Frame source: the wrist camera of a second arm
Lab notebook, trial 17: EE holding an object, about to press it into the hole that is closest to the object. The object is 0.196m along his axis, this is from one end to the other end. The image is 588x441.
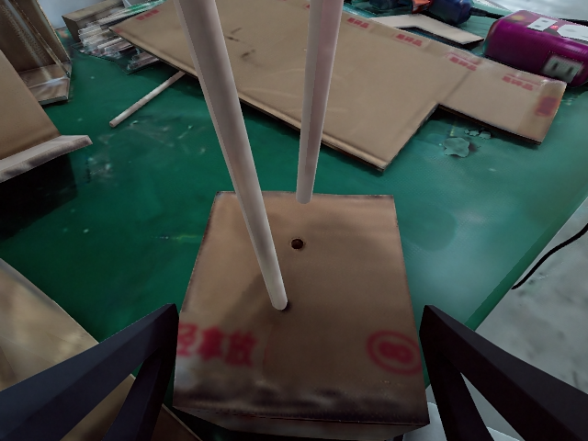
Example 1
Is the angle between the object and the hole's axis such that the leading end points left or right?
left
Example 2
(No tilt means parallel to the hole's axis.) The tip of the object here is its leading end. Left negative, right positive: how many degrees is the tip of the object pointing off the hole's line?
-3°
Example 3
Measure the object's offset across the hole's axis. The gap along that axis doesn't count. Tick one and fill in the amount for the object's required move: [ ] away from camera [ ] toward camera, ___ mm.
Toward camera, 1 mm
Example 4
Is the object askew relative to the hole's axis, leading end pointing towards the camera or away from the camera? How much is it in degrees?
away, 15°
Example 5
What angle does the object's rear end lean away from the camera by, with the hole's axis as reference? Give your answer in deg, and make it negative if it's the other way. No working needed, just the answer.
-15
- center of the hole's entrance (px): (297, 244)
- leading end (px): (303, 198)
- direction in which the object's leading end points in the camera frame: [-0.03, 0.41, 0.91]
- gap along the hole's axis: 23 mm
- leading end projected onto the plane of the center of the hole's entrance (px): (303, 242)
